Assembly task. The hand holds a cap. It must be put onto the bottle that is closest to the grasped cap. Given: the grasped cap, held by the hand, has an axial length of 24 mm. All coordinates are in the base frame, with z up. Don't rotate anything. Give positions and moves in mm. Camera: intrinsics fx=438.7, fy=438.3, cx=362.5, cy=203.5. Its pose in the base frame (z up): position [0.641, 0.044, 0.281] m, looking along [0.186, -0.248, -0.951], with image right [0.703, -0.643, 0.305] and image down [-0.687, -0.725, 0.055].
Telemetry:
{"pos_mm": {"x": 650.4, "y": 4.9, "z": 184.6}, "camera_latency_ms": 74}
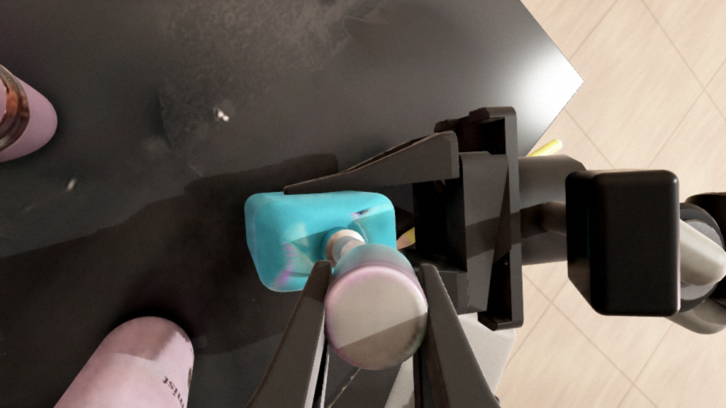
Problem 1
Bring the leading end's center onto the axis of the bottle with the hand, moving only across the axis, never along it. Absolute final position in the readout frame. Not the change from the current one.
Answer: {"x": 654.7, "y": 4.7, "z": 184.6}
